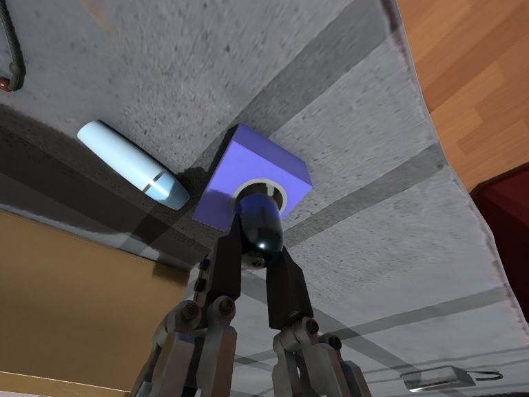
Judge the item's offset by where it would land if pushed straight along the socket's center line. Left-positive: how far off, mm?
1.8 mm
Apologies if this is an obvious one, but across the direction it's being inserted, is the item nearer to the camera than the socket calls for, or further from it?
further
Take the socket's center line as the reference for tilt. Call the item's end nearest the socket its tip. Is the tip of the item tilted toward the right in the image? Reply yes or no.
no
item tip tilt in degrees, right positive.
-5.7
